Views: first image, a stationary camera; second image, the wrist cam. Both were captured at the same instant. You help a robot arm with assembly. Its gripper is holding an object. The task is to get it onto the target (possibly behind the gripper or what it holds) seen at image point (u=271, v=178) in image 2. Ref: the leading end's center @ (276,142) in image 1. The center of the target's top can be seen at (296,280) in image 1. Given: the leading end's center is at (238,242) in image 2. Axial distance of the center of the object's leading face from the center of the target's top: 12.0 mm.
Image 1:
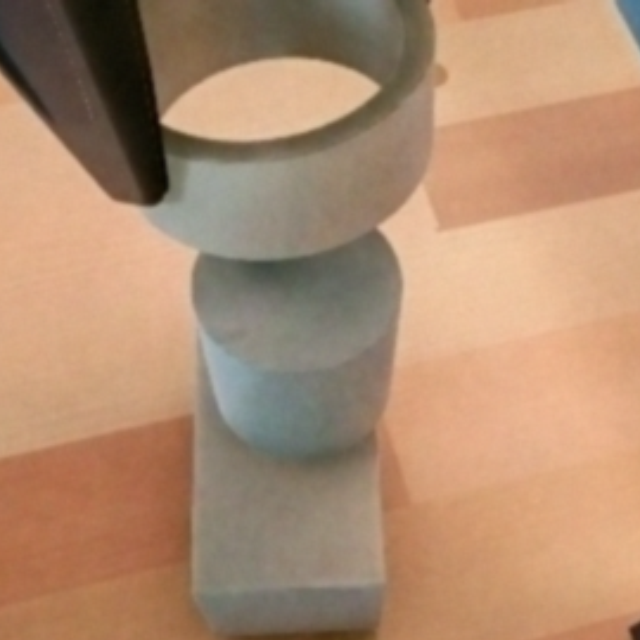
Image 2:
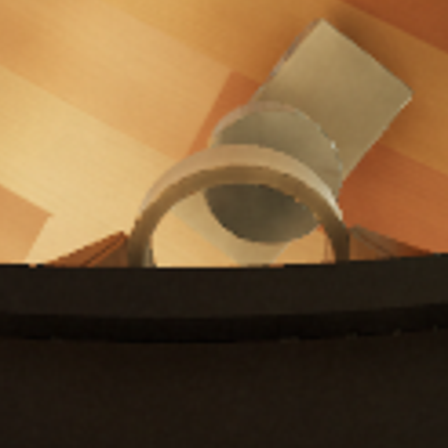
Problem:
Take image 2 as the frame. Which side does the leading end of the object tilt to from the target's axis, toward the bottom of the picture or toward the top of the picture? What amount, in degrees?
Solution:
Up, 7°

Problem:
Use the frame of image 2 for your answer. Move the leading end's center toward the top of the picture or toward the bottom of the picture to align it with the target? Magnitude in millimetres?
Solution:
Up, 11.0 mm

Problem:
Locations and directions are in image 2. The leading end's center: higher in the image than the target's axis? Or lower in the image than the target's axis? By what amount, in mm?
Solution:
Lower, 11.0 mm

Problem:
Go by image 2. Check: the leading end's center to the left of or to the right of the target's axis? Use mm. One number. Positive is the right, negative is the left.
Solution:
-6.9

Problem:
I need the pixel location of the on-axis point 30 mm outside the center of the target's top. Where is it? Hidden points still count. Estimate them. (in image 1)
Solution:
(286,113)

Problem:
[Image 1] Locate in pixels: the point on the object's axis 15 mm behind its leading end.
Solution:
(259,38)

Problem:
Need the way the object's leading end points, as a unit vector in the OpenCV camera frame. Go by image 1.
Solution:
[0.06, 0.49, 0.87]

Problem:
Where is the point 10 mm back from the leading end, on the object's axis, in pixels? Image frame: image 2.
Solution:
(239,261)

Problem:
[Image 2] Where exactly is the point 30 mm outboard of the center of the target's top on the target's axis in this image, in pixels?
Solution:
(281,204)

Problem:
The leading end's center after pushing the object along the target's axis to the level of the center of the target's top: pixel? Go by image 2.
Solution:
(237,230)

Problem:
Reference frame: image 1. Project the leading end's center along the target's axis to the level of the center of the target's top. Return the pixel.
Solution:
(281,204)
